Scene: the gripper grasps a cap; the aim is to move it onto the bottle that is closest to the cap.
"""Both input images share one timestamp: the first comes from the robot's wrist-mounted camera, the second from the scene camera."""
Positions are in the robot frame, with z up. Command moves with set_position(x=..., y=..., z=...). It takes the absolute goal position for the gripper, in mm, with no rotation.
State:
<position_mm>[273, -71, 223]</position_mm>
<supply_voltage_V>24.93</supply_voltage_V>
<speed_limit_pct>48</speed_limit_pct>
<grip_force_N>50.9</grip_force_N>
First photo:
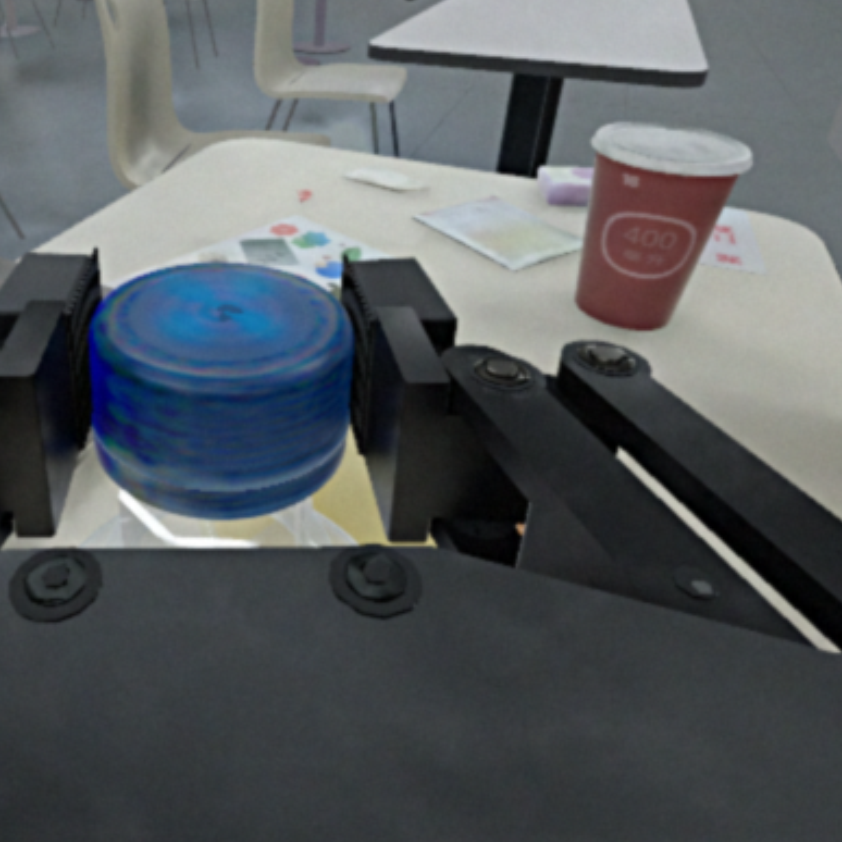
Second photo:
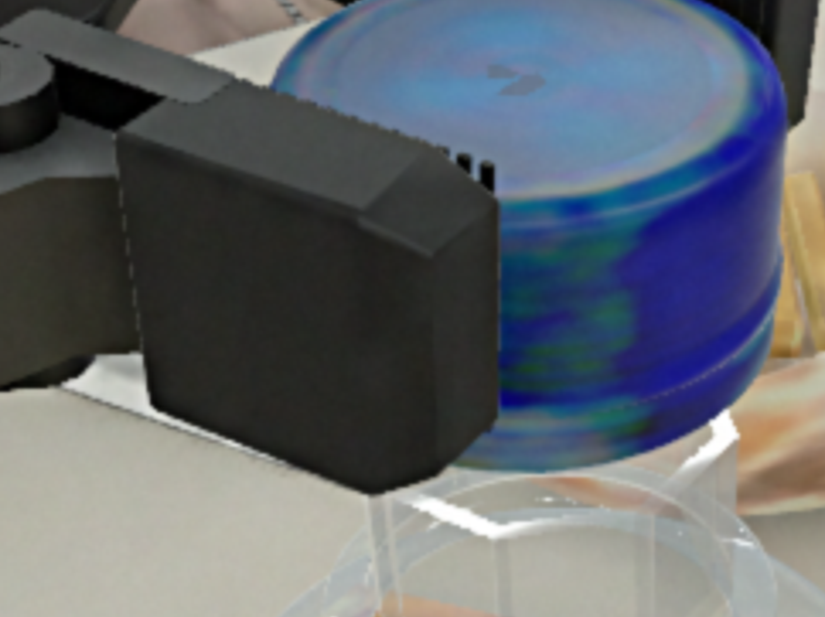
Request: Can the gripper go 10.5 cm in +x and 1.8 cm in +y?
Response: set_position(x=378, y=-53, z=223)
